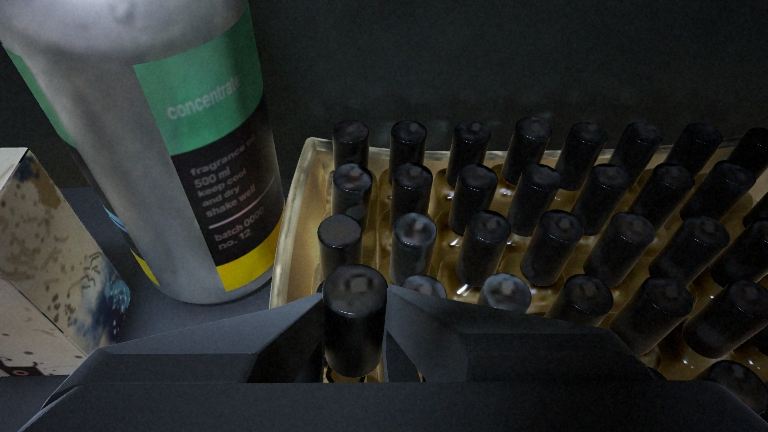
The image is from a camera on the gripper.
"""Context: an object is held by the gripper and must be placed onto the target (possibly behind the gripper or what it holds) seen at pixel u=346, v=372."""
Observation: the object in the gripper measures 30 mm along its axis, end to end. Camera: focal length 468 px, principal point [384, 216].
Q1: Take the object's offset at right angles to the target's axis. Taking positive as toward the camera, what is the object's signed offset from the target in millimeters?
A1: -3 mm

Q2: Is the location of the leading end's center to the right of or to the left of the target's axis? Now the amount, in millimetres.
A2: Right, 2 mm

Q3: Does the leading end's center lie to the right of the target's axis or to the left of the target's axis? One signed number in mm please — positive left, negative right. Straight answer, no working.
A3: -2

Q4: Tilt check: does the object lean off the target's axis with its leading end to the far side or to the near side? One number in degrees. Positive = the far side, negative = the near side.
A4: -5.7

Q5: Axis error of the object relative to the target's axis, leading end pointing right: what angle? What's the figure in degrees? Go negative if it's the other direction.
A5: -1.7
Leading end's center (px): [353, 352]
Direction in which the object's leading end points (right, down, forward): [-0.06, 0.72, 0.69]
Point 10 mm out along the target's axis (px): [345, 357]
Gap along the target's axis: 7 mm
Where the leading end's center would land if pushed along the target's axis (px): [354, 362]
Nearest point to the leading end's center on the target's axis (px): [345, 363]
